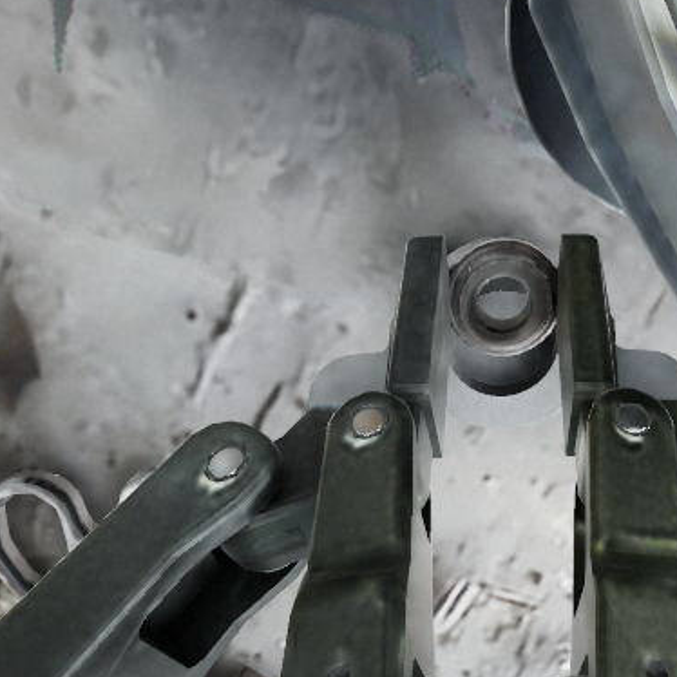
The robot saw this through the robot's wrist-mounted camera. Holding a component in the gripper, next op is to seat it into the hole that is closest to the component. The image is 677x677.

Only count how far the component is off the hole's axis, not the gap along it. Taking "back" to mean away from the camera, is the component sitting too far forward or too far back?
too far forward

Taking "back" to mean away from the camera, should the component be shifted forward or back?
back

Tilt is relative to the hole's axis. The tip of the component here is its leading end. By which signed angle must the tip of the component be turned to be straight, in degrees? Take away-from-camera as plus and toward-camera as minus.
-5°
